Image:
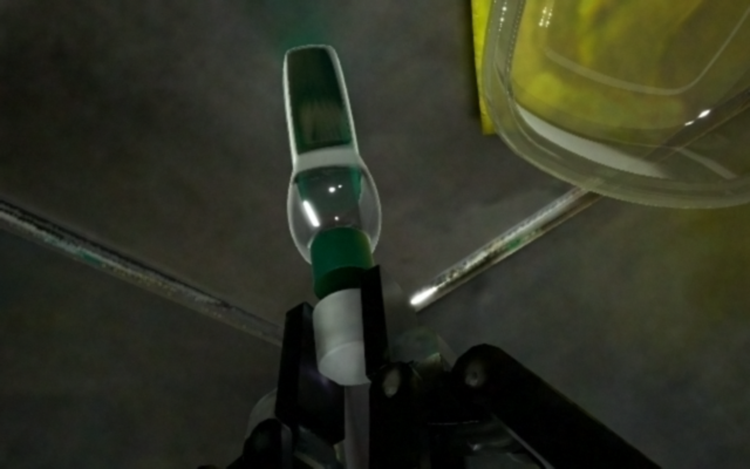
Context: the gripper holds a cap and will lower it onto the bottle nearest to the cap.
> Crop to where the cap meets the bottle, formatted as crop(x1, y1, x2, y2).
crop(260, 250, 450, 440)
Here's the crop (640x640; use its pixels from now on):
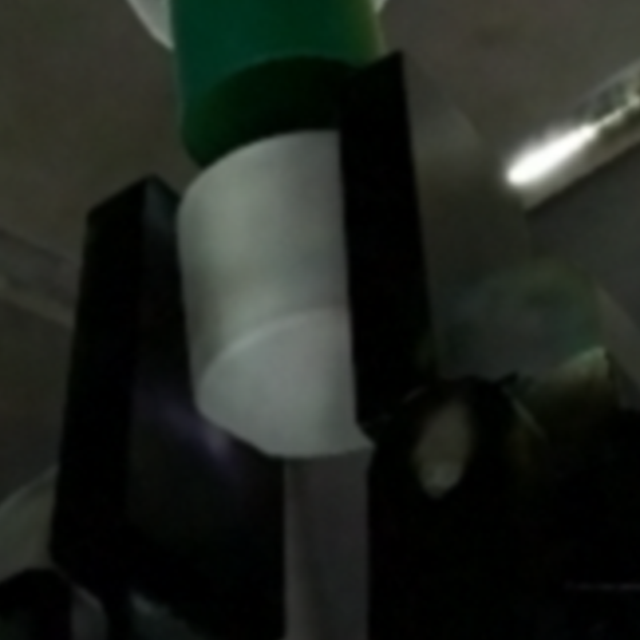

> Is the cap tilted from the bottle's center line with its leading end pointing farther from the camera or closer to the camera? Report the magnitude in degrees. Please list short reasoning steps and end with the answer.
Leading end at (301, 210)
10 mm back along its center line: (316, 302)
If it were straight, that would be at (316, 303)
The difference has a component of 0.9 px closer to the camera
At about 6.28 px/mm, that's 0.9 / 6.28 = 0.1 mm
Its tail end leans asin(0.1 / 10) = 1° that way, so its leading end points farther from the camera
So: 1 deg farther

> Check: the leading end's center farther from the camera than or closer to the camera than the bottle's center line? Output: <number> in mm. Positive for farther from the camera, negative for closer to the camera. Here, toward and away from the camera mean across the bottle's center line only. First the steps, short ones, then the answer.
Leading end at (301, 210), bottle at (290, 122)
Gap along the axis ≈ 7.1 mm
Pushed straight on, it lands at (292, 149)
Its miss has a component of 27.3 px farther from the camera
Scale that way ≈ 6.64 px/mm
Offset = 27.3 / 6.64 = 4.1 mm
So: +4.1
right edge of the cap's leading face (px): (424, 189)
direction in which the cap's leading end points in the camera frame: [-0.17, -0.69, 0.71]
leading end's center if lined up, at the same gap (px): (299, 183)
